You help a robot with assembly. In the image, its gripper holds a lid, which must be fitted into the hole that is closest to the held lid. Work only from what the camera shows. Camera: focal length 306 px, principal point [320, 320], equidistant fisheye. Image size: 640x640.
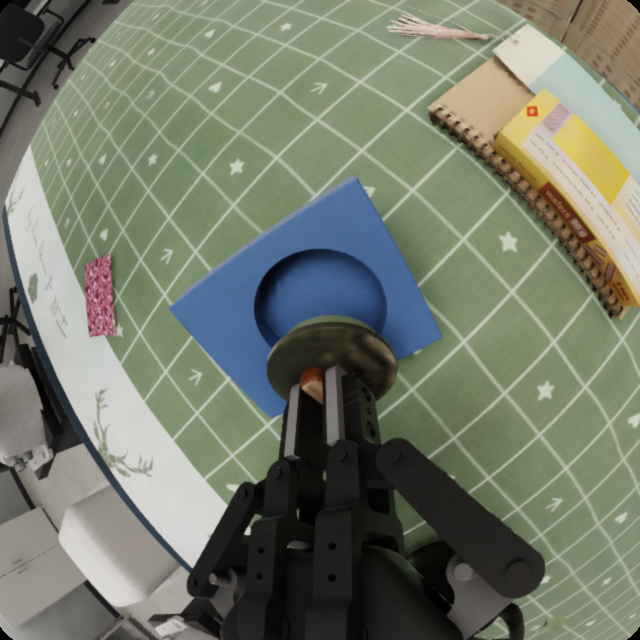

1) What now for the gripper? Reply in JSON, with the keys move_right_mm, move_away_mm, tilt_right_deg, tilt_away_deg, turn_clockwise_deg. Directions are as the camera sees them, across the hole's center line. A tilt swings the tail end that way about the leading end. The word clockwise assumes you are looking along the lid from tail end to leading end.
{"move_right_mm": -5.6, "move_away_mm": -18.2, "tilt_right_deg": 0, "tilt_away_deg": -10, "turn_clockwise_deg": 0}

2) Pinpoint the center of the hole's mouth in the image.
[320, 314]

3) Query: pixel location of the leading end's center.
[331, 355]

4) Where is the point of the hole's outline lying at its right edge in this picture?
[386, 314]

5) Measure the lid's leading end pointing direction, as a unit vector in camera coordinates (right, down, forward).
[0.02, -0.63, 0.78]

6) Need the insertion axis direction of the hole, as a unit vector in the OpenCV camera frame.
[0.02, -0.48, 0.88]

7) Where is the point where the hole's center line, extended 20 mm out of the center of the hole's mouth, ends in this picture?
[319, 336]

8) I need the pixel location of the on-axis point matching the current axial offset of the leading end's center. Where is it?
[319, 321]

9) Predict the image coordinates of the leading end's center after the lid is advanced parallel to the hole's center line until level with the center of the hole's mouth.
[331, 346]
